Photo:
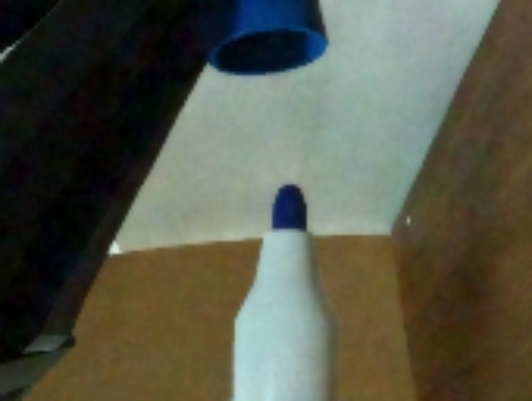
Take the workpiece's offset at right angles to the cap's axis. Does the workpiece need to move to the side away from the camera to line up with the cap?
Yes
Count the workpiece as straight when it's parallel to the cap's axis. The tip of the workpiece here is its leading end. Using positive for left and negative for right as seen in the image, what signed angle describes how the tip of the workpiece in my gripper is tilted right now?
-9°
